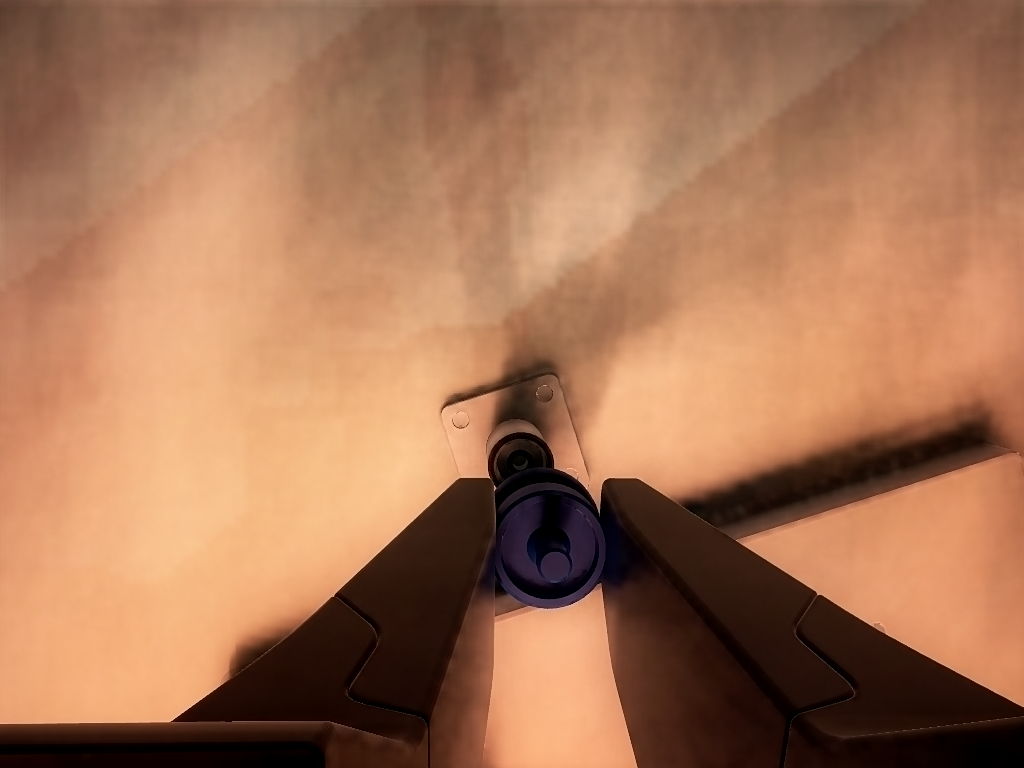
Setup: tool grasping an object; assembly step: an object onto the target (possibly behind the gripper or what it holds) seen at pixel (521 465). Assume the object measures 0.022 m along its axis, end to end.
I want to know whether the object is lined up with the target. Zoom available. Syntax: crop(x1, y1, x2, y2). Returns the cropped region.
crop(440, 400, 740, 700)
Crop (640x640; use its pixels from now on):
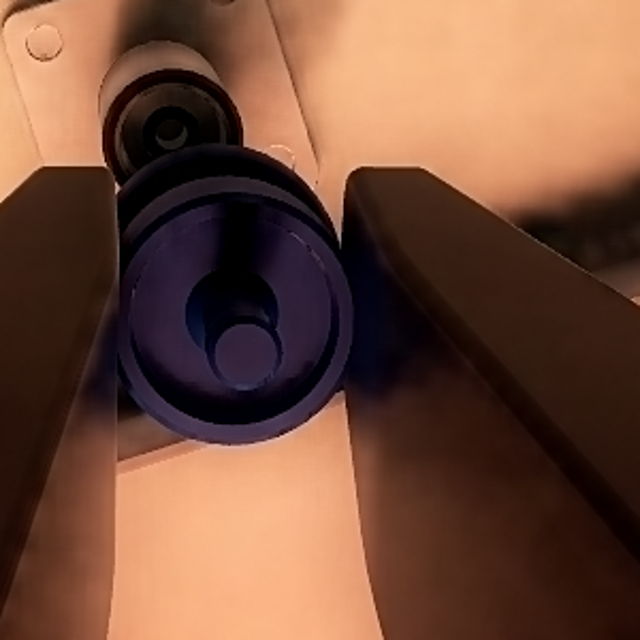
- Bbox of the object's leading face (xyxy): [92, 142, 336, 384]
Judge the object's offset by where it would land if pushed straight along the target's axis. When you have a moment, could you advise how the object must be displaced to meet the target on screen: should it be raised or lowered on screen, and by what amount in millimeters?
Raised, 7.2 mm
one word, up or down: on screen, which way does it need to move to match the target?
up
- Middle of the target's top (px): (172, 140)
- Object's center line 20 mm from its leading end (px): (242, 345)
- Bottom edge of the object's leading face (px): (214, 384)
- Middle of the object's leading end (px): (214, 263)
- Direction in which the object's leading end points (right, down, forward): [-0.04, -0.05, 1.00]
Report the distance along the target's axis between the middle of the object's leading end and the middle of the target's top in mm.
Unclear from nearly end-on: probably 0 to 4 mm. A look from the side would settle it.
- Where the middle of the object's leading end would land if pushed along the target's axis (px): (213, 261)
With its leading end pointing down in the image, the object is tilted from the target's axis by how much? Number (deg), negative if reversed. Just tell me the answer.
1.3
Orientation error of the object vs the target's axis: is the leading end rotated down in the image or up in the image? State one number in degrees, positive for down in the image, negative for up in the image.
1.3
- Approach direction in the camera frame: [-0.04, -0.07, 1.00]
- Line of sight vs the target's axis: 9.7 degrees
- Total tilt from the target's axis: 1.3 degrees
